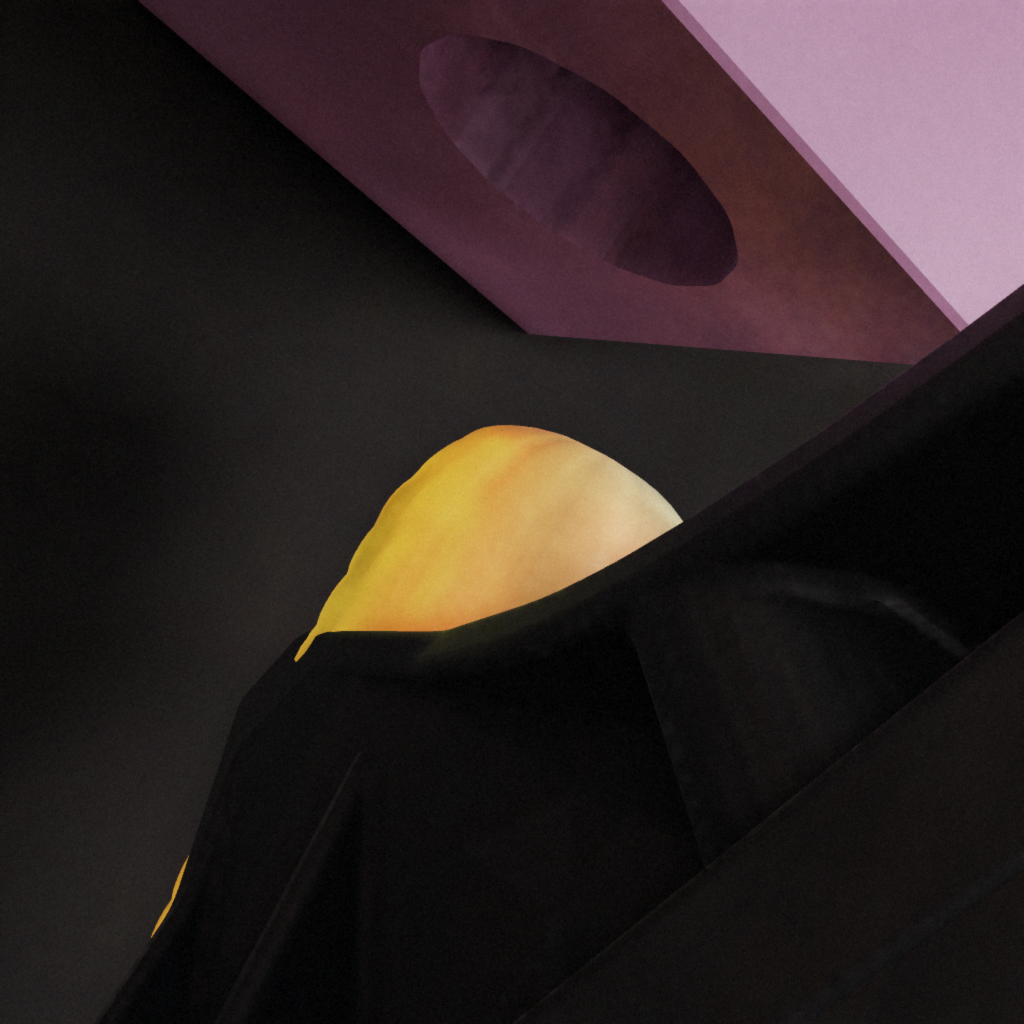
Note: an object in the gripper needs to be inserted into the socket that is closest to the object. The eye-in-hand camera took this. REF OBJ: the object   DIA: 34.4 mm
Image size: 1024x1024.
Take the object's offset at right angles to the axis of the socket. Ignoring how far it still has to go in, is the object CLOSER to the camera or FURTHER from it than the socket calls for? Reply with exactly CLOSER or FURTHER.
FURTHER
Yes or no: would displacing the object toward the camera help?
Yes
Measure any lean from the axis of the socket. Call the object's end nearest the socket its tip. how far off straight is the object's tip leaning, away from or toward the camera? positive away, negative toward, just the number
-3°
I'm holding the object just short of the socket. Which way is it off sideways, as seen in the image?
Right.
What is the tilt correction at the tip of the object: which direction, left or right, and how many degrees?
Right, 3°
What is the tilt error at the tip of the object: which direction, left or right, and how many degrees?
Left, 3°
